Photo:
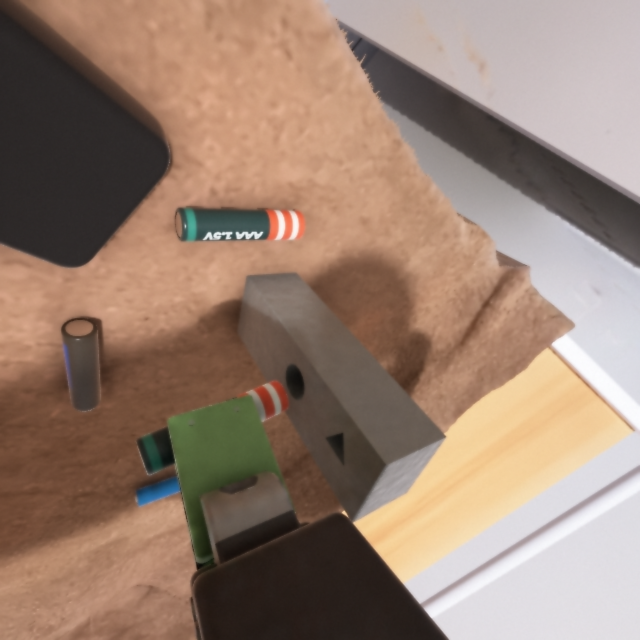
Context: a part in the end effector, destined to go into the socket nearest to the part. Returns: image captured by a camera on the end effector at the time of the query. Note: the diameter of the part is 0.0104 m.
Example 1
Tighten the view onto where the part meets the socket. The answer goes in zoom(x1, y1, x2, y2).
zoom(230, 340, 340, 450)
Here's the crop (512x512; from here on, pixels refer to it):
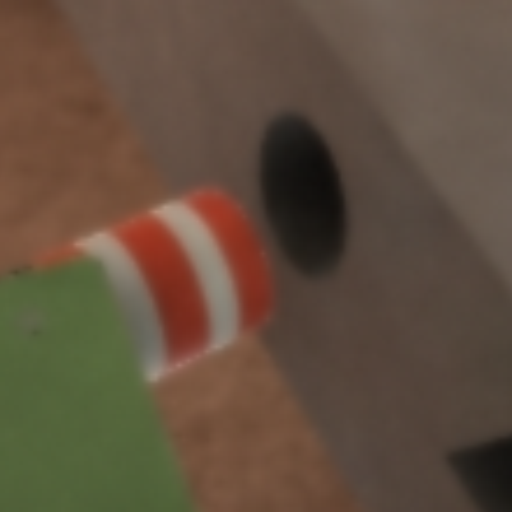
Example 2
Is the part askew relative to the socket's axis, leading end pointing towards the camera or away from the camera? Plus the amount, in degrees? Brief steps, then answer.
If it were straight, the part would be seen about 64° from end-on
It's seen about 68° from end-on
Its tail end leans 68 - 64 = 4° away from the camera, so its leading end points towards the camera
=> towards, 4°
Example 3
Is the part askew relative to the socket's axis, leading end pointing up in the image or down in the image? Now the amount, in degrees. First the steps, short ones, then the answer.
Leading end at (250, 249)
10 mm back along its center line: (124, 306)
If it were straight, that would be at (120, 284)
The difference has a component of 22.7 px down in the image
At about 15.06 px/mm, that's 22.7 / 15.06 = 1.5 mm
Its tail end leans asin(1.5 / 10) = 9° that way, so its leading end points up in the image
=> up, 9°
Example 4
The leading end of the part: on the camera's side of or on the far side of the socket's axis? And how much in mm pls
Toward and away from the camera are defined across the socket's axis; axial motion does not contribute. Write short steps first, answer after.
Leading end at (250, 249), socket at (301, 195)
Gap along the axis ≈ 6.7 mm
Pushed straight in, it lands at (332, 227)
Its miss has a component of 22.3 px towards the camera
Scale that way ≈ 6.48 px/mm
Offset = 22.3 / 6.48 = 3.4 mm
=> camera's side, 3.4 mm
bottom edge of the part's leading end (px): (277, 317)
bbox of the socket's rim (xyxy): [259, 111, 346, 280]
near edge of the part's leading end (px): (279, 243)
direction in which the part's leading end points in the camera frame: [0.81, -0.28, 0.52]
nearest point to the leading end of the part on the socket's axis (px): (221, 215)
